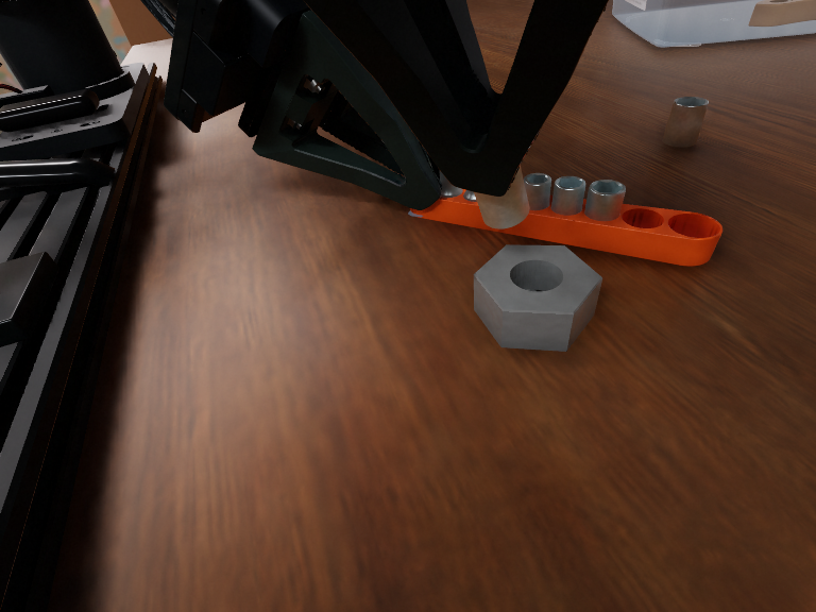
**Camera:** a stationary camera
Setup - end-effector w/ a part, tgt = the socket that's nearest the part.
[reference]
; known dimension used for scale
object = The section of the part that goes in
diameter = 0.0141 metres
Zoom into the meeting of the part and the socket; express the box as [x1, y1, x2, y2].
[400, 140, 590, 330]
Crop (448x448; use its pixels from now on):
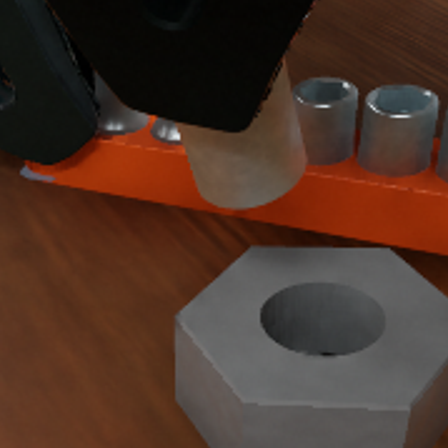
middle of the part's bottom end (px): (251, 173)
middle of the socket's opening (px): (322, 317)
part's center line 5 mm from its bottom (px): (243, 142)
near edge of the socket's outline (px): (321, 356)
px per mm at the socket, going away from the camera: 4.6
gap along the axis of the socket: 19 mm
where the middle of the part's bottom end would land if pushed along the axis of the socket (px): (246, 295)

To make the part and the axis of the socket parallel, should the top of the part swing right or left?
right

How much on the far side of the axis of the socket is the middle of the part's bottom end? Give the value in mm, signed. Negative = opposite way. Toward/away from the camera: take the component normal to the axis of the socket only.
4

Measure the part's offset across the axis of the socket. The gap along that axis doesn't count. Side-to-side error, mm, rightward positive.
-10 mm

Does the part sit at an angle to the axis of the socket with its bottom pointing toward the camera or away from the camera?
away

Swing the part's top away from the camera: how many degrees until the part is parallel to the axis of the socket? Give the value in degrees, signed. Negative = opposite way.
11
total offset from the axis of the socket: 11 mm
